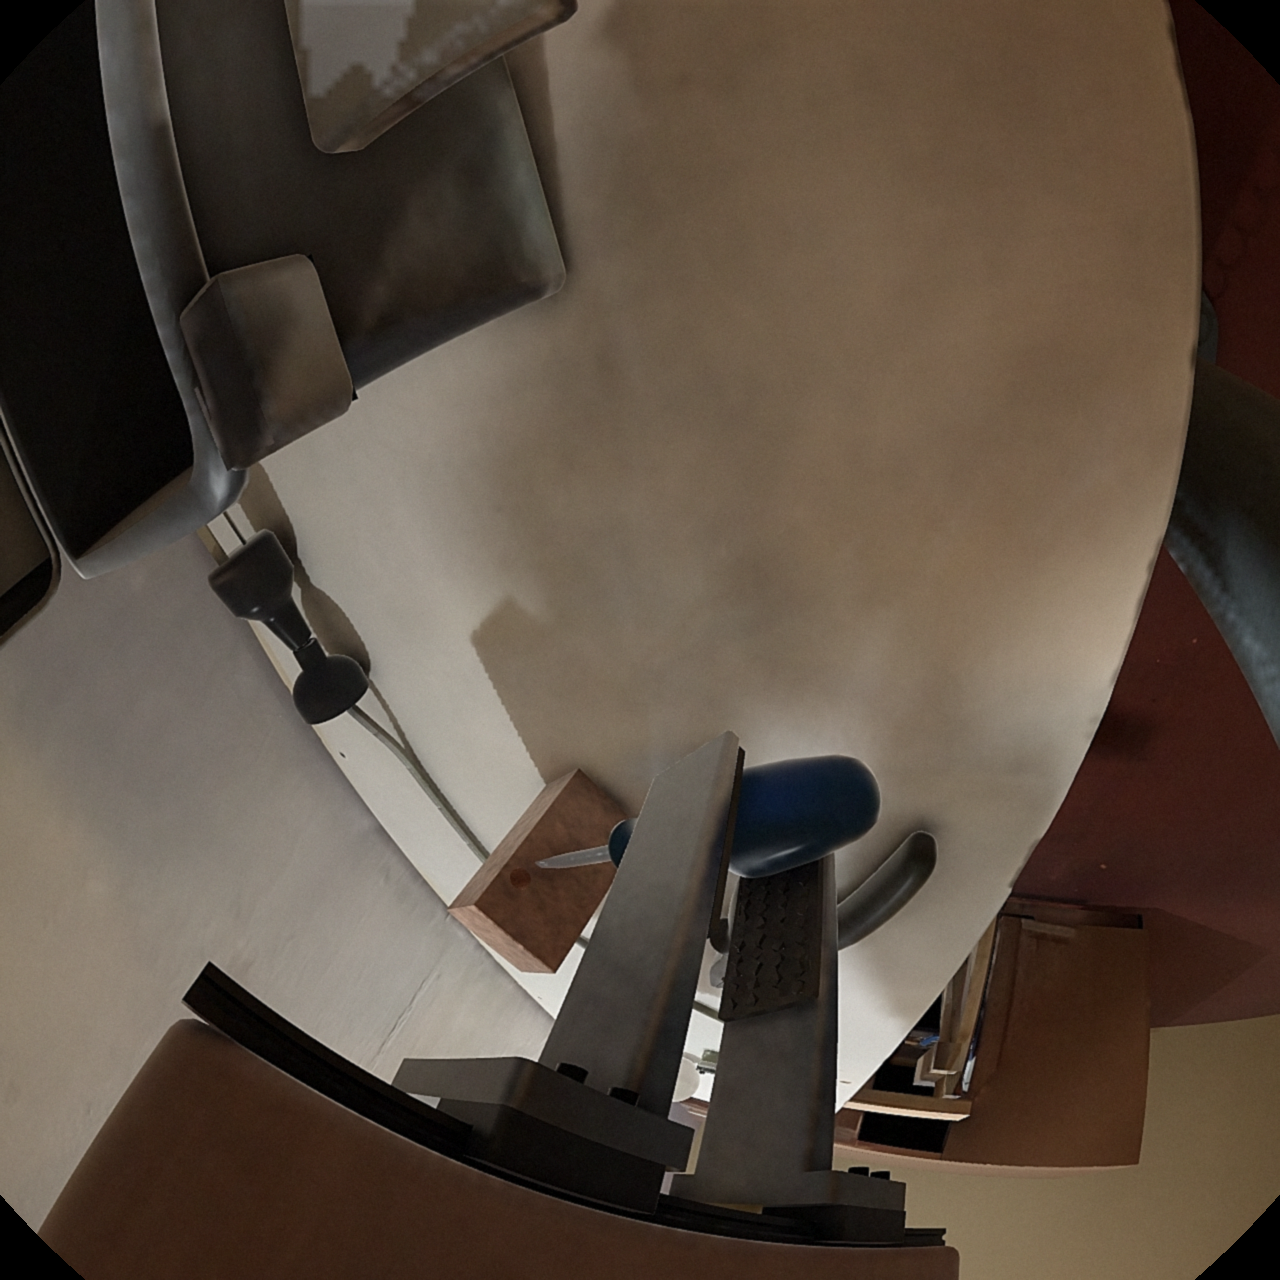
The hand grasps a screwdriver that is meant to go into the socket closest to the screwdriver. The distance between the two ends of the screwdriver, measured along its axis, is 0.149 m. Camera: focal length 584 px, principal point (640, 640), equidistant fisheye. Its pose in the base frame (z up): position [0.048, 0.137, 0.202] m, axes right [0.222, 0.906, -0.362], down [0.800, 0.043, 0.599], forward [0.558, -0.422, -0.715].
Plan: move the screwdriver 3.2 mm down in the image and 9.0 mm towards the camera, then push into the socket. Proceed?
No. Tilt the screwdriver's tail end 3° up in the image and 3° away from the camera, pivoting on its leading end. Then make that move, and guide it straight in.

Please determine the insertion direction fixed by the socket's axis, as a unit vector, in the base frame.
[0.60, -0.80, 0.00]

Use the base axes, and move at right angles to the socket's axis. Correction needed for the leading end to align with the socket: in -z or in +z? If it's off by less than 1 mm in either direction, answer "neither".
+z

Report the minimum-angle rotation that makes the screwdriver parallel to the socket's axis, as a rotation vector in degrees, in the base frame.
[-3, -3, 0]

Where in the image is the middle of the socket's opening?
(520, 878)

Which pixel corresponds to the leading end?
(538, 865)

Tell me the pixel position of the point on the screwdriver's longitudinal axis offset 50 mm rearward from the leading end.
(605, 853)

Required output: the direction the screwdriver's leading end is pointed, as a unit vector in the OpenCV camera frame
[-0.57, 0.39, 0.72]

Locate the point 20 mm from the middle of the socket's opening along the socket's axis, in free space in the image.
(544, 872)

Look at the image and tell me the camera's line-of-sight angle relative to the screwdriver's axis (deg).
26°

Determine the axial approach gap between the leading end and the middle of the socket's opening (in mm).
1.1 mm

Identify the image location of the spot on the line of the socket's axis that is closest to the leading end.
(521, 878)

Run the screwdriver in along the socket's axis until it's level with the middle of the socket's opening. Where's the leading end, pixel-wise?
(537, 865)

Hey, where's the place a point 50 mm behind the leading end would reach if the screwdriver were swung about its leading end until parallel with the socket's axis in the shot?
(609, 843)
